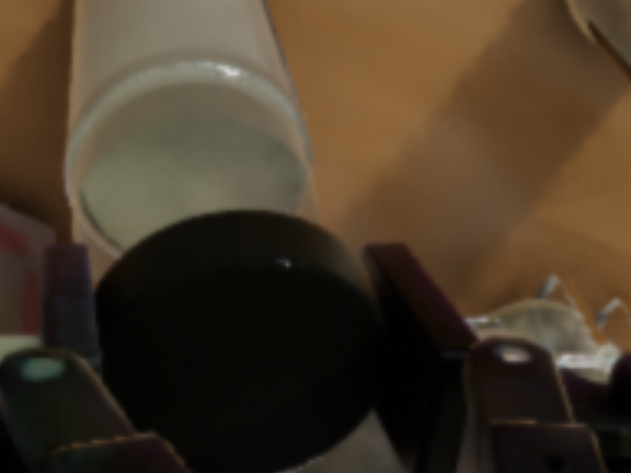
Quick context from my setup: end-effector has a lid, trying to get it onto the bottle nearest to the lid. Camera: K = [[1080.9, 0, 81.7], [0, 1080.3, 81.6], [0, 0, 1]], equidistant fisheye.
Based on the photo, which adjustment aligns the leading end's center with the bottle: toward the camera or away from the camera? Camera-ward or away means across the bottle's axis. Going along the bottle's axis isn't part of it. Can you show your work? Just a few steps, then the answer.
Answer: Leading end at [230, 329], bottle at [191, 178]
Gap along the axis ≈ 28.3 mm
Pushed straight on, it lands at [215, 224]
Its miss has a component of 49.1 px away from the camera
Scale that way ≈ 4.8 px/mm
Offset = 49.1 / 4.8 = 10.2 mm
Answer: toward
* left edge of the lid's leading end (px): [85, 350]
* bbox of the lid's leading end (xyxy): [83, 208, 374, 431]
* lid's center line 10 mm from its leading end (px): [238, 373]
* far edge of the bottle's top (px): [205, 277]
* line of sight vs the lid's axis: 41°
